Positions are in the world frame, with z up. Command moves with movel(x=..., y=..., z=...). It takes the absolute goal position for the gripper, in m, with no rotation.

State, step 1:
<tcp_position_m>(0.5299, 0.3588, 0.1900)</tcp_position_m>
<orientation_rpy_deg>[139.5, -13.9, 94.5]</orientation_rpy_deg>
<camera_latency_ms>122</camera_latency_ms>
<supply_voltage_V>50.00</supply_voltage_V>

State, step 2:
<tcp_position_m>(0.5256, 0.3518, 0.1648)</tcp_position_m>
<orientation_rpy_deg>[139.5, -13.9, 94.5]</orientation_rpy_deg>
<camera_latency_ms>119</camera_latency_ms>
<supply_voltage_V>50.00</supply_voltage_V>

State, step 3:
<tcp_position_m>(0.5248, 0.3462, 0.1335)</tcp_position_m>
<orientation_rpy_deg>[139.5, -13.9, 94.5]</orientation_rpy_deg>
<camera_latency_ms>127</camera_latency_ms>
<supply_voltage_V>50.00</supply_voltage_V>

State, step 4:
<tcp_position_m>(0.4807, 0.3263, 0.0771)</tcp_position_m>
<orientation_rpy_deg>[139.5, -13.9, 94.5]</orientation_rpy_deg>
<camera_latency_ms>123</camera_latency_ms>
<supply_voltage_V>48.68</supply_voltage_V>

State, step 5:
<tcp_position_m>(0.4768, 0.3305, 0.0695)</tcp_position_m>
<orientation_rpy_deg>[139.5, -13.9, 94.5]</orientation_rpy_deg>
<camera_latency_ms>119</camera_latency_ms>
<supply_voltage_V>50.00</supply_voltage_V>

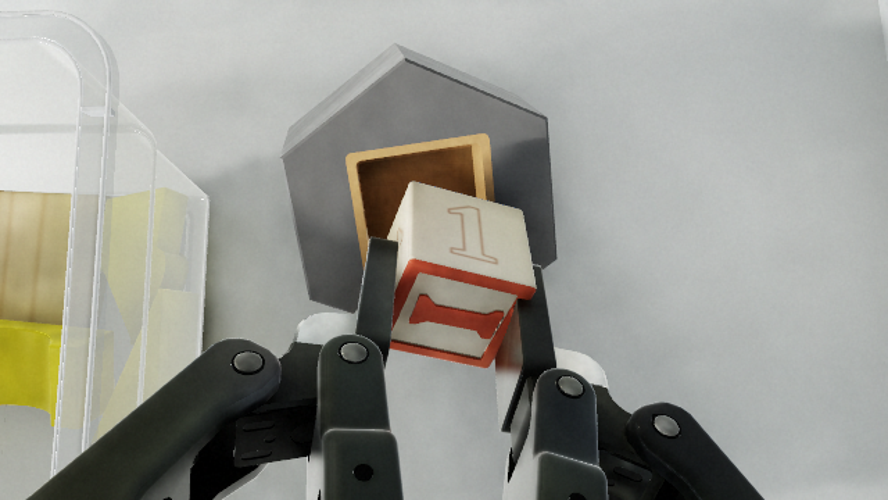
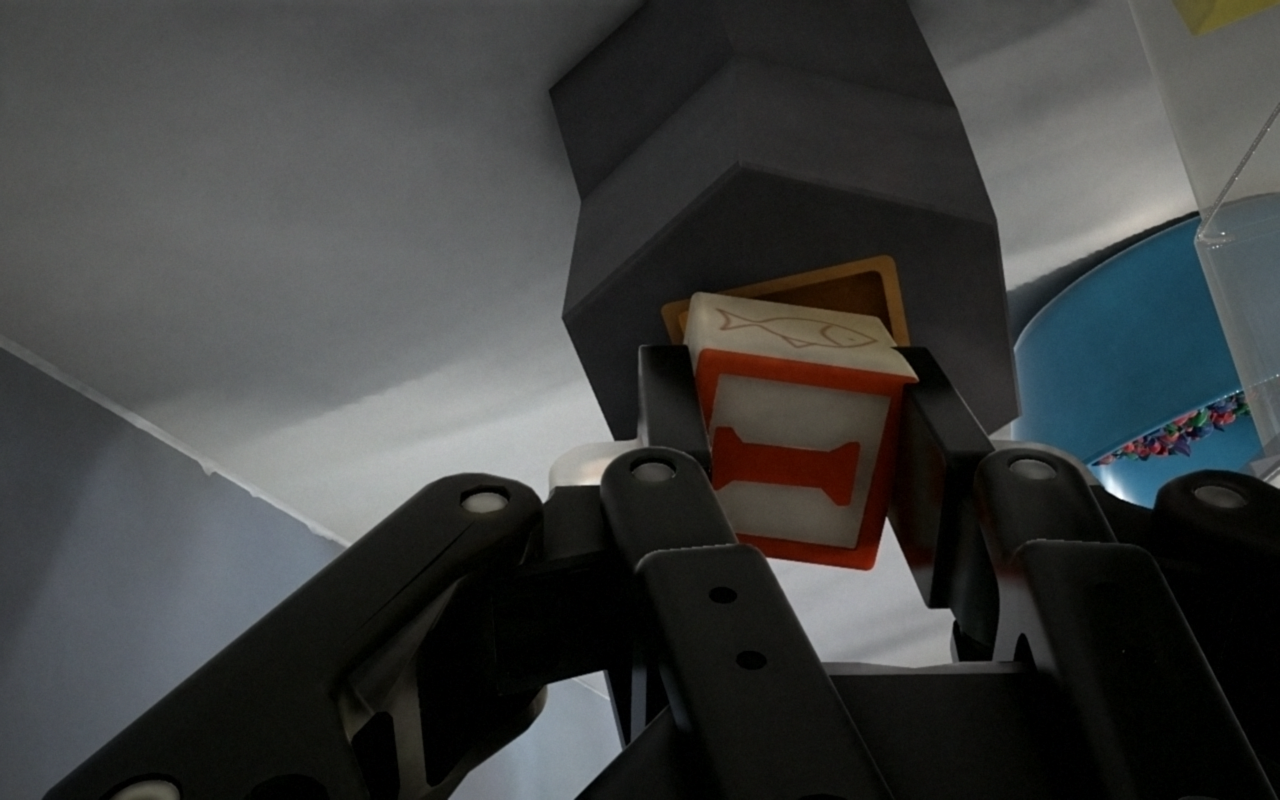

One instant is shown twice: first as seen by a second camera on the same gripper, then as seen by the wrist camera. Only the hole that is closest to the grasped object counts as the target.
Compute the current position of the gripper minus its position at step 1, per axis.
(-0.0531, -0.0283, -0.1205)
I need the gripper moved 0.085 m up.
movel(x=0.4768, y=0.3305, z=0.1545)
